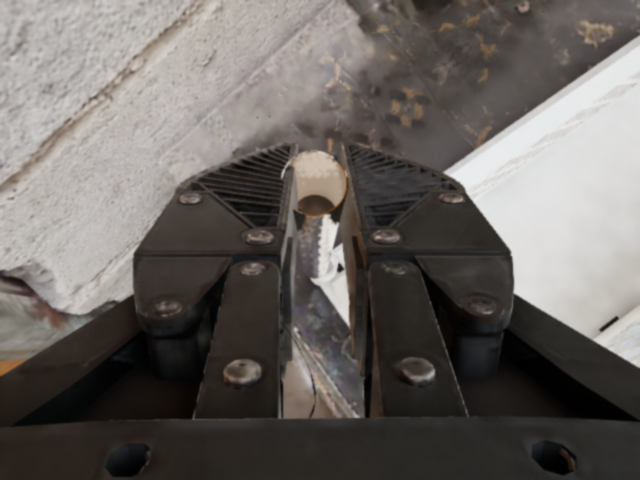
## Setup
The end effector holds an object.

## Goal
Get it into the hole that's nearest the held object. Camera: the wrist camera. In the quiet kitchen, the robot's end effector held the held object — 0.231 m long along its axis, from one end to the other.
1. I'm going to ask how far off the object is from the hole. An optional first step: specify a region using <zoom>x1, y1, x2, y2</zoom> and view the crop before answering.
<zoom>260, 220, 360, 320</zoom>
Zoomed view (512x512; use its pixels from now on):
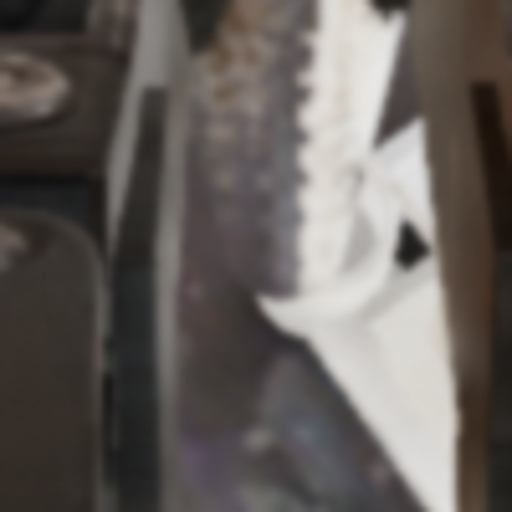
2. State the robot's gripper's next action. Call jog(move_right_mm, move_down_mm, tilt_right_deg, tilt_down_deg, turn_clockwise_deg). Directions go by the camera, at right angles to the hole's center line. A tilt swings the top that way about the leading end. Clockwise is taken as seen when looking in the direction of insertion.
jog(5.0, -3.9, 0, -4, 0)
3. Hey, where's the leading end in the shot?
(285, 240)
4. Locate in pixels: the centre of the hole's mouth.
(323, 216)
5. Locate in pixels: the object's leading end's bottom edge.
(284, 301)
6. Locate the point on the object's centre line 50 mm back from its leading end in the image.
(284, 203)
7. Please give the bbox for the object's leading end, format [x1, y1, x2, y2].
[225, 181, 344, 300]
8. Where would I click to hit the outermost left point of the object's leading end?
(224, 240)
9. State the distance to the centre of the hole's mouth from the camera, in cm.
35.5 cm
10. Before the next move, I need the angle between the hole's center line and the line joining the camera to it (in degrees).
9.2 degrees
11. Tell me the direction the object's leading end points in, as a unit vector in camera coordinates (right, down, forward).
[-0.01, 0.13, 0.99]
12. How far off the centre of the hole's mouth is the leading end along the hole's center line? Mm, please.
Can't tell exactly when looking along the axis: probably 0 to 25 mm. A side view would settle it.
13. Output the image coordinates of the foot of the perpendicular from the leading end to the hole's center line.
(323, 210)
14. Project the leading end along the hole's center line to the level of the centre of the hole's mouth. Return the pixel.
(285, 246)
